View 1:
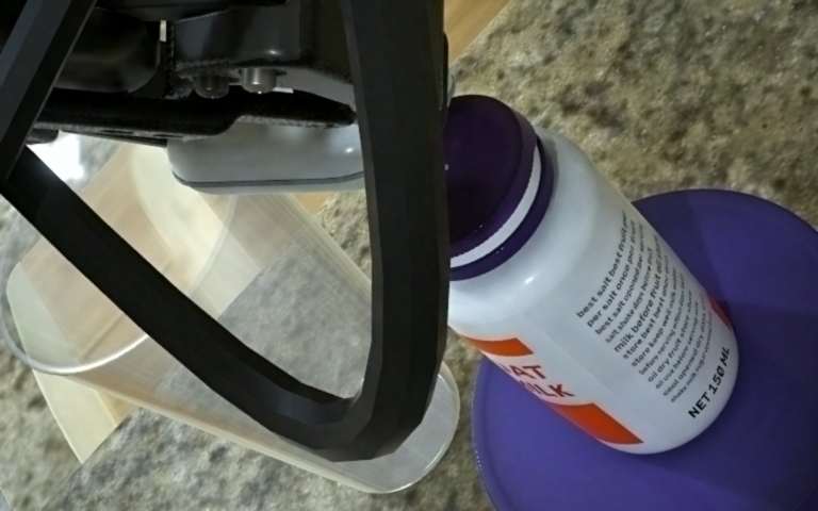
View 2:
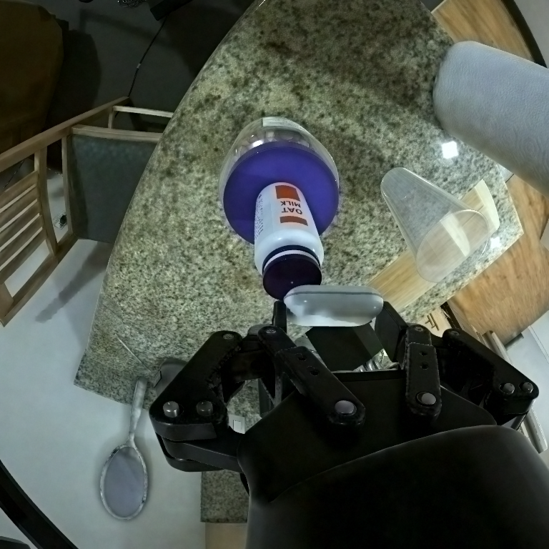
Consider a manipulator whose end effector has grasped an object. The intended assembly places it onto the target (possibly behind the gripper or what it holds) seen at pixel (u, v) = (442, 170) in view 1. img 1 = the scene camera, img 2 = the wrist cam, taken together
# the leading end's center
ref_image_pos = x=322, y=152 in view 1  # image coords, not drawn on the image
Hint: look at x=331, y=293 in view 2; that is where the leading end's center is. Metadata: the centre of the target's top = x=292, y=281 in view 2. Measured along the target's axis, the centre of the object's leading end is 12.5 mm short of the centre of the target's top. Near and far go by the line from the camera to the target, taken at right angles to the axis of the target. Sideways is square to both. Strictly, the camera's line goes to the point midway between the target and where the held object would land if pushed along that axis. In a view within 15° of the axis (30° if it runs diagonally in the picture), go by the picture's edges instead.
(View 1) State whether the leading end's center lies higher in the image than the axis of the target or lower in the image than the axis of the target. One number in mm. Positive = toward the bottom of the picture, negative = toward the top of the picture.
14.3
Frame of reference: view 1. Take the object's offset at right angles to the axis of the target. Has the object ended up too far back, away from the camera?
Yes
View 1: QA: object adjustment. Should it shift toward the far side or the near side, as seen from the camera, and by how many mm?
Near side, 18.4 mm
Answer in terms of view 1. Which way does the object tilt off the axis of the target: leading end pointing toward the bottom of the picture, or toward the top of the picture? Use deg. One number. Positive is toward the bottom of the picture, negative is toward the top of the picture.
24.4
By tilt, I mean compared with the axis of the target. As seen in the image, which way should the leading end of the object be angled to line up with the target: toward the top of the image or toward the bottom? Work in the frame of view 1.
top
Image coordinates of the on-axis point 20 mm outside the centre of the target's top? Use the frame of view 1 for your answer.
x=391, y=121
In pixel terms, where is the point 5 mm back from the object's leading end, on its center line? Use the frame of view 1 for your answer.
x=315, y=132
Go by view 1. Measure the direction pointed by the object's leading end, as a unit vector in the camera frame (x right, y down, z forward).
[0.30, 0.80, 0.52]
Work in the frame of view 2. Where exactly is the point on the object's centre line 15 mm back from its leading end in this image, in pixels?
x=332, y=316
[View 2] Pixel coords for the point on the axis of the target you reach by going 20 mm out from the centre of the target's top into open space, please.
x=296, y=304
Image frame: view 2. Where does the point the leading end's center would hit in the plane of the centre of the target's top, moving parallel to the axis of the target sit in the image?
x=328, y=279
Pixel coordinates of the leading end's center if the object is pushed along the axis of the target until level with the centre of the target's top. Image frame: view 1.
x=355, y=180
